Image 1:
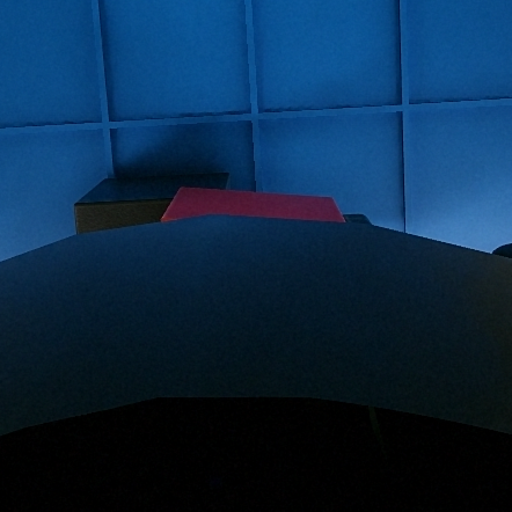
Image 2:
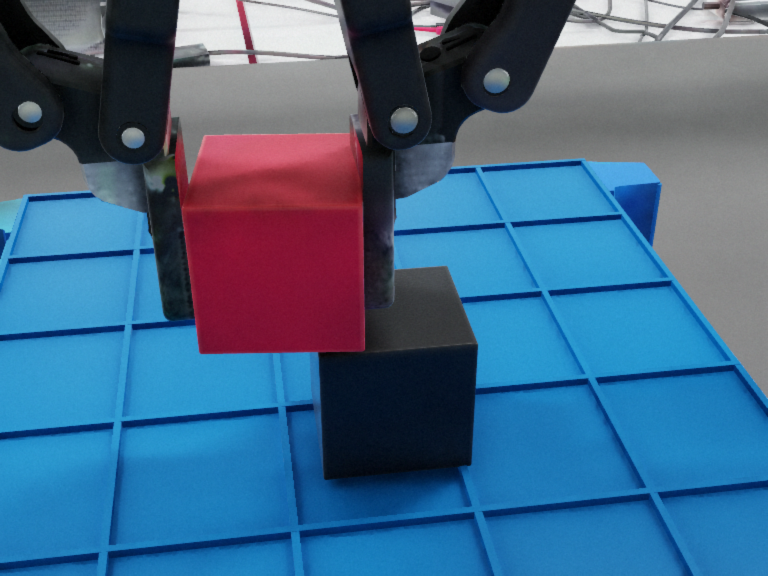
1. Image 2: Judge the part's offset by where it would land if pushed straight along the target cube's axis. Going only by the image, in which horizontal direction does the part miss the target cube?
Leftward
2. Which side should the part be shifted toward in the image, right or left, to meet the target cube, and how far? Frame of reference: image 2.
Right, 22.9 mm
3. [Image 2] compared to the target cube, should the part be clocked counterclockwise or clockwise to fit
counterclockwise
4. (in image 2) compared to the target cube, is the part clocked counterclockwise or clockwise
clockwise
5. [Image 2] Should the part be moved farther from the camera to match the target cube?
Yes
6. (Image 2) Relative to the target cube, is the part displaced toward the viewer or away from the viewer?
Toward the viewer
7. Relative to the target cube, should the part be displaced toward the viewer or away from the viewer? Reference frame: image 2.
Away from the viewer
